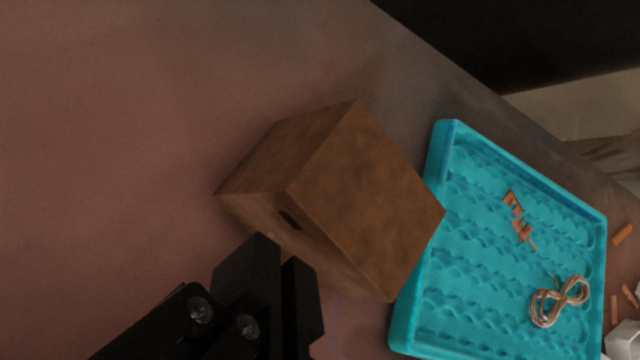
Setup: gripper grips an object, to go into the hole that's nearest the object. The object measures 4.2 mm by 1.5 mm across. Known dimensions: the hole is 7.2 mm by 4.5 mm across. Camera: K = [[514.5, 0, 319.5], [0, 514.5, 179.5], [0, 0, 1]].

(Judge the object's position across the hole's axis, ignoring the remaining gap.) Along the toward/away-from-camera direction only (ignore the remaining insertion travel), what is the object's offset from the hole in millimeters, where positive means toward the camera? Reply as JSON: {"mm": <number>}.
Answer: {"mm": 3}
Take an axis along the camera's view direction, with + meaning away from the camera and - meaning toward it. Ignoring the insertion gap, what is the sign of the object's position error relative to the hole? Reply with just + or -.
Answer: -
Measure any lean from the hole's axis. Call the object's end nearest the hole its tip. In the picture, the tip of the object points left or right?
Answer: left
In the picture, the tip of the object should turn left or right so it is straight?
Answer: right
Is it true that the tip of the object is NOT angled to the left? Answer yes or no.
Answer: no
